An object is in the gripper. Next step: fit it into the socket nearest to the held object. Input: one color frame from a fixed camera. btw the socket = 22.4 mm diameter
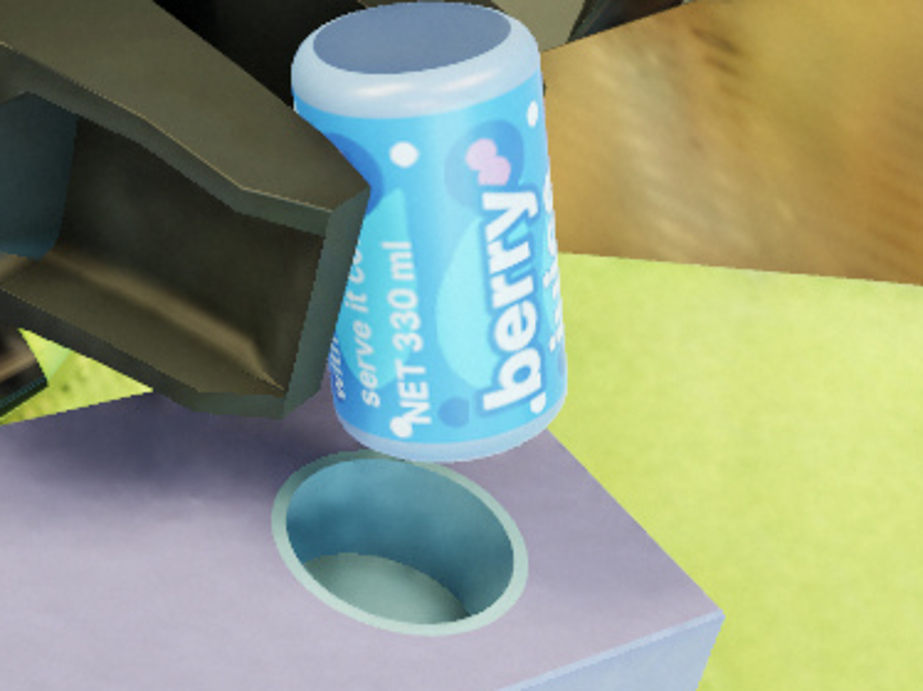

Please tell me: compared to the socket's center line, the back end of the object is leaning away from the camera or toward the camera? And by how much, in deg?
away, 5°

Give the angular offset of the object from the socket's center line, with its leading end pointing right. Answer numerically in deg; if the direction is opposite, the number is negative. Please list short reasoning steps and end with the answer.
Leading end at x=452, y=415
30 mm back along its center line: x=418, y=112
If it were straight, that would be at x=532, y=140
The difference has a component of 118.7 px left
At about 11.71 px/mm, that's 118.7 / 11.71 = 10.1 mm
Its back end leans asin(10.1 / 30) = 20° that way, so its leading end points right
Answer: 20

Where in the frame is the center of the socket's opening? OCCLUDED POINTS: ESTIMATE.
x=400, y=537

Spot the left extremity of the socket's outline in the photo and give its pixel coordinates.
x=288, y=503

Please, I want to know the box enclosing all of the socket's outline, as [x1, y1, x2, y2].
[286, 459, 513, 623]

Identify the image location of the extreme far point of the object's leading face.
x=471, y=361

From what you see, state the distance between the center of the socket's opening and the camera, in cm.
20.5 cm

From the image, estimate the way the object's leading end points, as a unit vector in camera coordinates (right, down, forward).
[0.11, 0.93, 0.34]

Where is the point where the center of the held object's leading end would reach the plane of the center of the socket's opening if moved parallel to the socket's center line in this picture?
x=414, y=546

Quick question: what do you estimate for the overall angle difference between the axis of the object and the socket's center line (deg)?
20°
